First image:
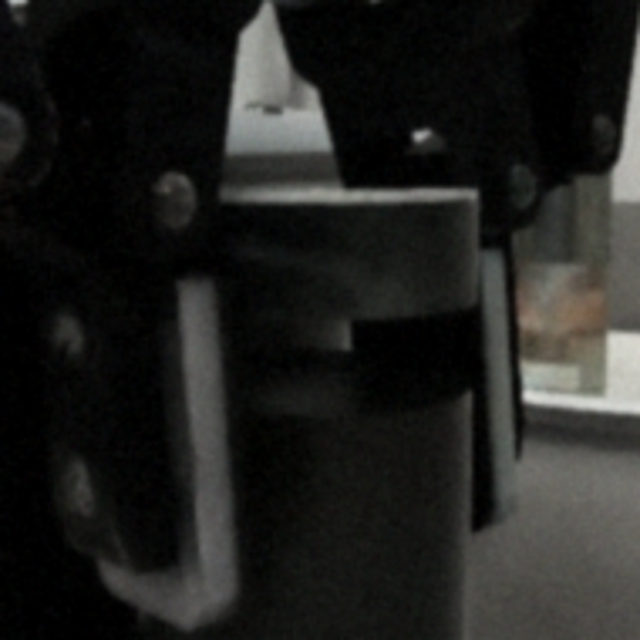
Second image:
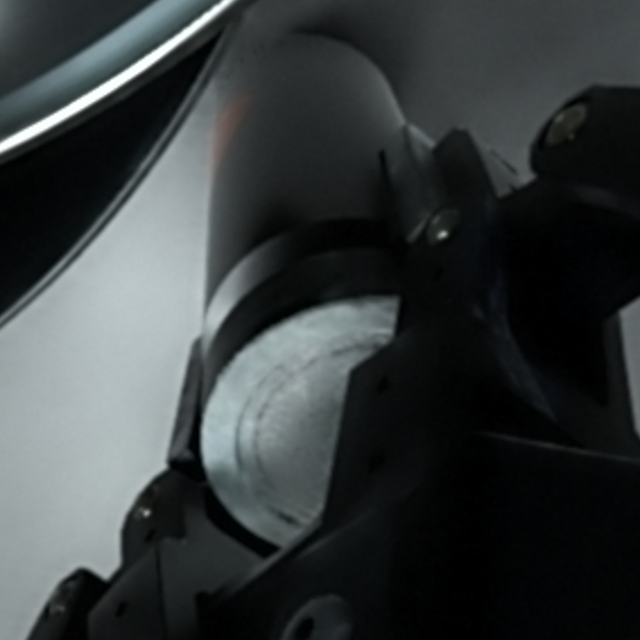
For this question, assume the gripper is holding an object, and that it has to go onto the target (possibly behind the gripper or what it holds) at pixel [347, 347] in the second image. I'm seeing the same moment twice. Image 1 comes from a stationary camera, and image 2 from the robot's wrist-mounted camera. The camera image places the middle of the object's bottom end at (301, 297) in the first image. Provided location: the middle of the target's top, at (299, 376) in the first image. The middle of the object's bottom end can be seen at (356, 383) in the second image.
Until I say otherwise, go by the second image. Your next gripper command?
It's lined up and straight, so push it straight on.
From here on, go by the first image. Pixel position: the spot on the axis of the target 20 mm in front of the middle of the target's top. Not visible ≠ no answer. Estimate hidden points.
(300, 212)
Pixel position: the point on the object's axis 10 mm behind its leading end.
(301, 215)
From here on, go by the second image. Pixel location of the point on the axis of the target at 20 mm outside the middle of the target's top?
(363, 432)
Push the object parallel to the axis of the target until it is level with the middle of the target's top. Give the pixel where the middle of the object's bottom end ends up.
(348, 344)
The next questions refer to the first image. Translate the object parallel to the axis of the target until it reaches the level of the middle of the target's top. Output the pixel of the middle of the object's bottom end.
(301, 375)
